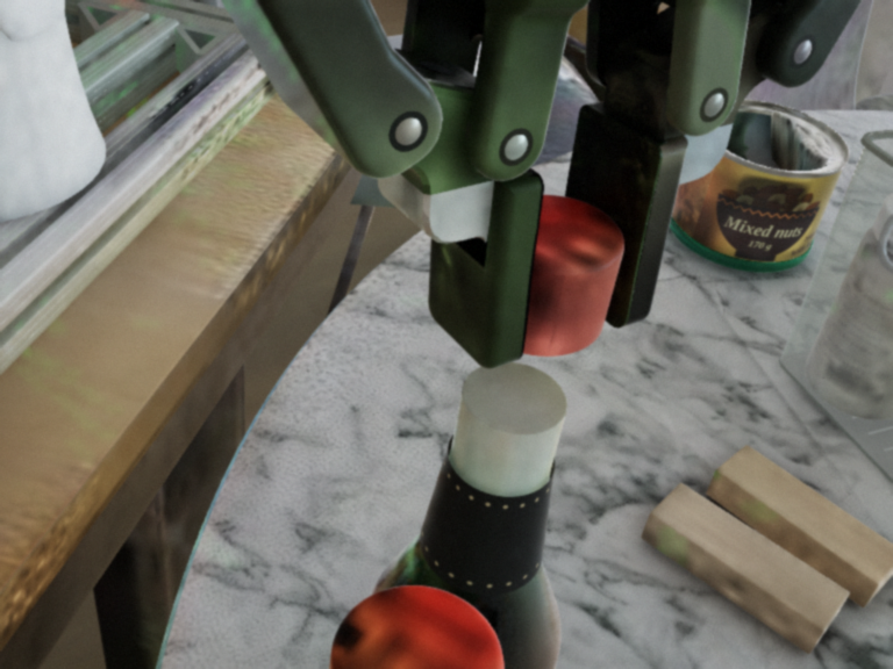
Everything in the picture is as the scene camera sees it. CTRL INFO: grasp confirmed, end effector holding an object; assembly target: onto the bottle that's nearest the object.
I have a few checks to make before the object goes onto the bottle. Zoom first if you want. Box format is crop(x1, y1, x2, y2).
crop(280, 90, 630, 440)
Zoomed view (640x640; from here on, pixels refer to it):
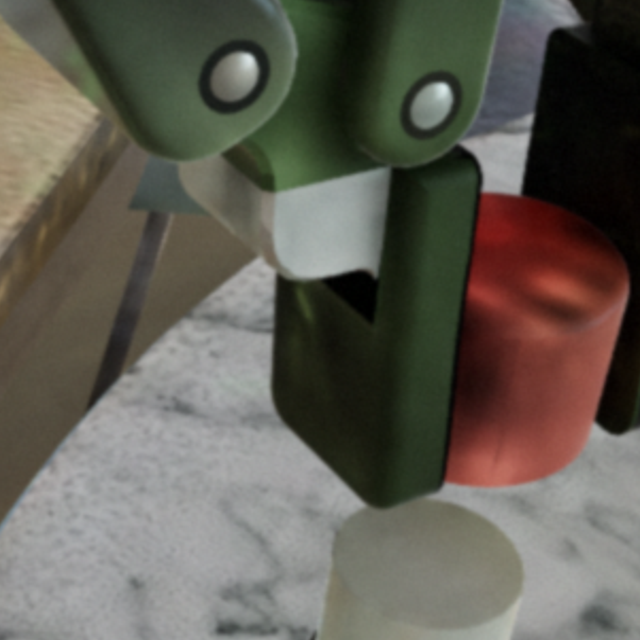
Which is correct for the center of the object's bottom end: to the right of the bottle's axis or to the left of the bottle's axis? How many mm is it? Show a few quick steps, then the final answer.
Leading end at (469,408), bottle at (429,560)
Gap along the axis ≈ 20.0 mm
Pushed straight on, it lands at (436,552)
Its miss has a component of 5.8 px right
Scale that way ≈ 9.24 px/mm
Offset = 5.8 / 9.24 = 0.6 mm
So: Right, 0.6 mm
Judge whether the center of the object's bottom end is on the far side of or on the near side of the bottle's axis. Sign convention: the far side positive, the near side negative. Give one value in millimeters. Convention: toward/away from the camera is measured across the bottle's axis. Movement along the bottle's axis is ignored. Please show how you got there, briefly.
Leading end at (469,408), bottle at (429,560)
Gap along the axis ≈ 20.0 mm
Pushed straight on, it lands at (436,552)
Its miss has a component of 9.5 px to the far side
Scale that way ≈ 6.09 px/mm
Offset = 9.5 / 6.09 = 1.6 mm
So: 1.6
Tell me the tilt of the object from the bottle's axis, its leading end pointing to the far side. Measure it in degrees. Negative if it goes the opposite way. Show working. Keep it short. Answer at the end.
If it were straight, the object would be seen about 53° from end-on
It's seen about 52° from end-on
Its rear end leans 53 - 52 = 1° to the near side, so its leading end points to the far side
So: 1
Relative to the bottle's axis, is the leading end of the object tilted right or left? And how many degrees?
Right, 2 degrees
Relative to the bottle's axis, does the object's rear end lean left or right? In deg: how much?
Left, 2 degrees
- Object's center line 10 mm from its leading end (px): (483,330)
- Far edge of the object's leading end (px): (485,339)
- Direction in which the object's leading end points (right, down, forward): [-0.08, 0.77, 0.64]
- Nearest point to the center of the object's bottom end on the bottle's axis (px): (461,416)
